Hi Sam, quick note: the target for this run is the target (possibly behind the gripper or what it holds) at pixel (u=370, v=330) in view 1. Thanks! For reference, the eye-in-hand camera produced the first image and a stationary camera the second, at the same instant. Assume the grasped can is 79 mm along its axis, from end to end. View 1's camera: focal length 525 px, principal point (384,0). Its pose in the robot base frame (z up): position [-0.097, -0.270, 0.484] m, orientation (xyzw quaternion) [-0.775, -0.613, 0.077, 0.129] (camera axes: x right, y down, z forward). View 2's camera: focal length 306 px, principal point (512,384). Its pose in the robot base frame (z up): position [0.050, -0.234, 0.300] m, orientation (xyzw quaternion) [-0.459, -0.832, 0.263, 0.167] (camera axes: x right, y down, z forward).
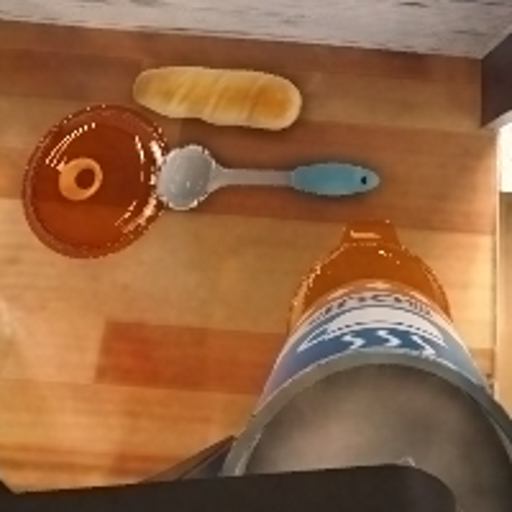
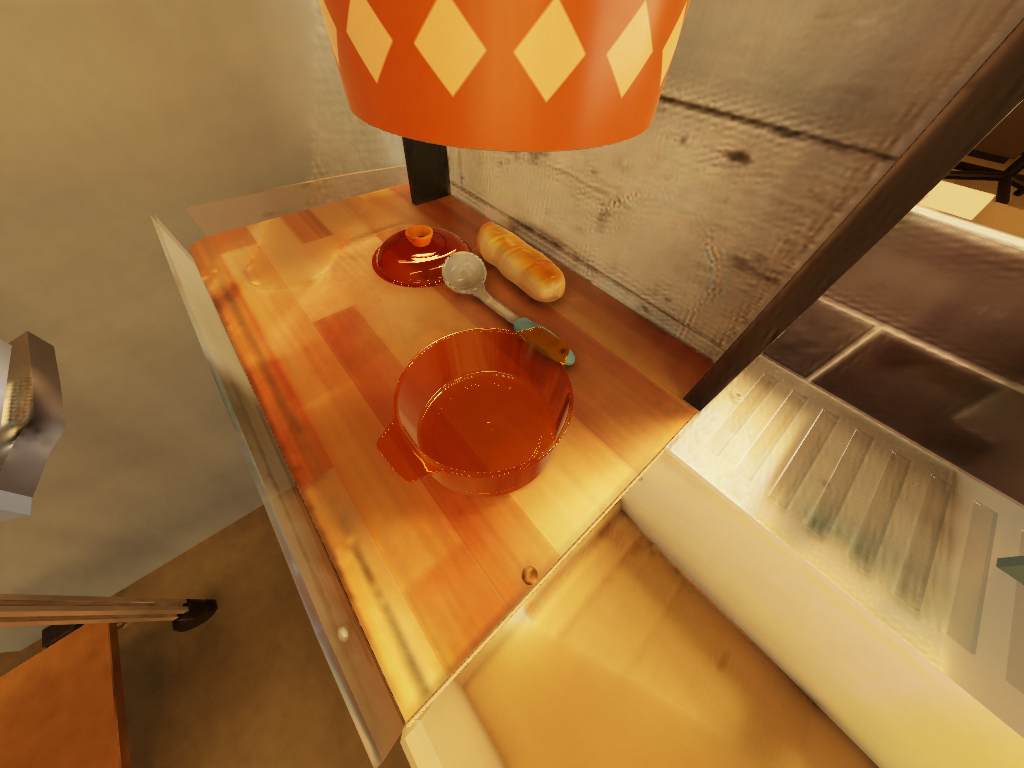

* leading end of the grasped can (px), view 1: (373,388)
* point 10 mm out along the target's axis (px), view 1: (370,337)
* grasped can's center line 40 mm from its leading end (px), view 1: (376,451)
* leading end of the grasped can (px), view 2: (503,102)
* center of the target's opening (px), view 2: (485,389)
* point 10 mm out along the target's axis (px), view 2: (484,376)
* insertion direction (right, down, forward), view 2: [-0.04, 0.59, 0.81]
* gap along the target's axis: 101.2 mm
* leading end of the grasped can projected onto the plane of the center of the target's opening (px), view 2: (500,376)
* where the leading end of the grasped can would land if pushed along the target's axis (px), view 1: (369,307)
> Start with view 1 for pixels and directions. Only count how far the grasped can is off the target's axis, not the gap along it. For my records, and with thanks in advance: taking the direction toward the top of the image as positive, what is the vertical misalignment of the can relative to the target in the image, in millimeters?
+10.6 mm
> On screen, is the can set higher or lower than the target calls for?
higher
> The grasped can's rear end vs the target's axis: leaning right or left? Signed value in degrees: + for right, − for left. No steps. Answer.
0
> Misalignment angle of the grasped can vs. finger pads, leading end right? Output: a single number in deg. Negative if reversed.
+1
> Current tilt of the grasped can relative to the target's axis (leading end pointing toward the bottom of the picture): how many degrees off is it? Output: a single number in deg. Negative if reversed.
+1
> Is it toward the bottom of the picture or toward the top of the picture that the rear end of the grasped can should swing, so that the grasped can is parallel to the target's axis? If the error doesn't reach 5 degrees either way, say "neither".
neither
